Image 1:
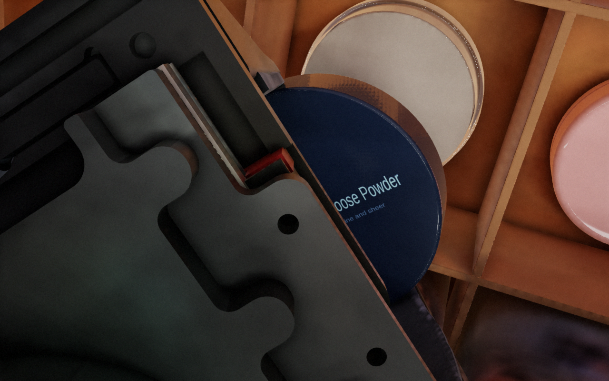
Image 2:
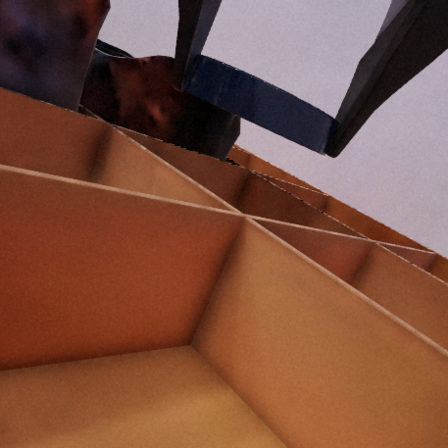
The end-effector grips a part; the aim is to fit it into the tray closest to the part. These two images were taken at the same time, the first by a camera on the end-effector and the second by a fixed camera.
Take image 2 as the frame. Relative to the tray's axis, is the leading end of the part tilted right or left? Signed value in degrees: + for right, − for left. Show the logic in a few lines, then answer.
Leading end at [255, 123]
10 mm back along its center line: [265, 100]
If it were straight, that would be at [265, 100]
The difference has a component of 0.1 px left
At about 2.45 px/mm, that's 0.1 / 2.45 = 0.0 mm
Its back end leans asin(0.0 / 10) = 0° that way
Final answer: 0
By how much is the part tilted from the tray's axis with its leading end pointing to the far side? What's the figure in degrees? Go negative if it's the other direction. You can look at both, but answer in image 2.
0
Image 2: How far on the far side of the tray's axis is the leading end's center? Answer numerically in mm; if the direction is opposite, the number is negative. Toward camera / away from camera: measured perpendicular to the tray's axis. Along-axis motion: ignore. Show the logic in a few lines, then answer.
Image 2: leading end at [255, 123], tray at [248, 185]
Image 1: leading end at [325, 190], tray at [373, 119]
Let g be the gap along the axis, d the offset away from image 2's camera, and s the offset to the right in image 2
s ≈ -7.0 mm
In image 2 it looks 24.4 mm out along the axis: 0.99 g + 0.13 d = 24.4
In image 1 it looks 22.7 mm out along the axis: 0.35 g + 0.82 d - 0.45 s = 22.7
Solving: g = 22.8 mm, d = 14.1 mm
Final answer: 14.1
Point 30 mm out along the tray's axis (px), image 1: [350, 155]
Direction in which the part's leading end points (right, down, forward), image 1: [0.28, -0.40, 0.87]
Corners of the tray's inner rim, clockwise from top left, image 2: [112, 124], [250, 170], [371, 239], [245, 213]
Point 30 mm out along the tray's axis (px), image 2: [279, 112]
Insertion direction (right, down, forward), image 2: [-0.40, 0.86, 0.32]
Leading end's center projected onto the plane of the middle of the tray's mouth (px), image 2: [235, 174]
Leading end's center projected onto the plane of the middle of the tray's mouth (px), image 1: [345, 160]
